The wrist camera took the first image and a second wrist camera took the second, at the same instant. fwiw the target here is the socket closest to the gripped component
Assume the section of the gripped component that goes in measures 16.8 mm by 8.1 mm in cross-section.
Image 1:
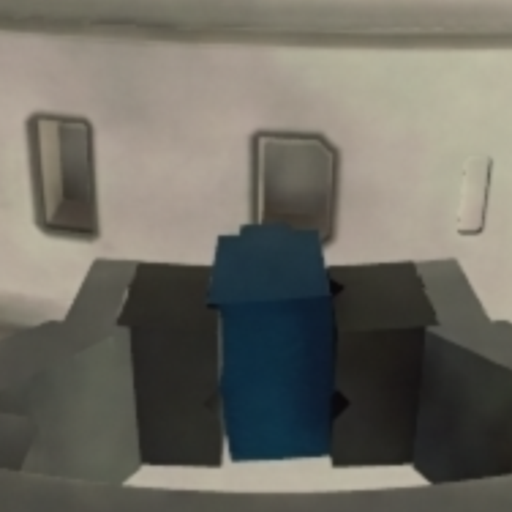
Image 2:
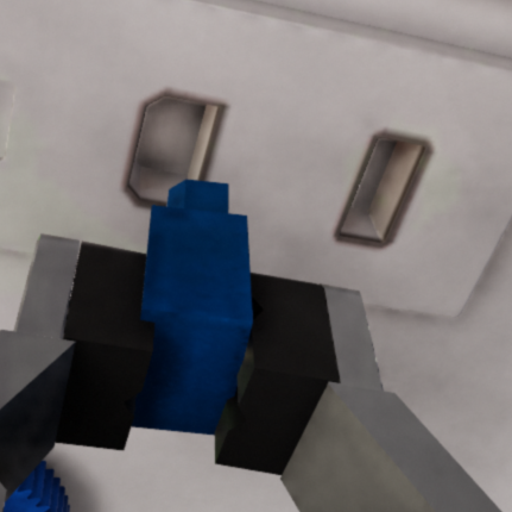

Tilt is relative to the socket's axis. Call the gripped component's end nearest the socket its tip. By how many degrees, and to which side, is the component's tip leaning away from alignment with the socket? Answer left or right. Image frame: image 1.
3 degrees, left
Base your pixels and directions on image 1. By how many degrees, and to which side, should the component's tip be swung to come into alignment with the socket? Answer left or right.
3 degrees, right
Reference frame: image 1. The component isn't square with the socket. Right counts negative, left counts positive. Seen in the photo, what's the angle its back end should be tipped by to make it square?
3°
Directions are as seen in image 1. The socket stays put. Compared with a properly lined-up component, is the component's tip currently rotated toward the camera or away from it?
The tip is rotated 8° away from the camera.
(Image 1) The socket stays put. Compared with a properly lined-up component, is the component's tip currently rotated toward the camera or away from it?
The tip is rotated 8° away from the camera.
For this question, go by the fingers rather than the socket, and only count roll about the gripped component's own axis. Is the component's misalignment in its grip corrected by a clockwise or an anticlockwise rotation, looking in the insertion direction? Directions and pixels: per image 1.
Clockwise
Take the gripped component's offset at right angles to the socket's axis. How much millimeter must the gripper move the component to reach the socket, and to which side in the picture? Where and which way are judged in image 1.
1.8 mm to the right
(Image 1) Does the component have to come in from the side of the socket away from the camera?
Yes
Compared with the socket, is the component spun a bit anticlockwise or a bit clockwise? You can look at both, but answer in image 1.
anticlockwise
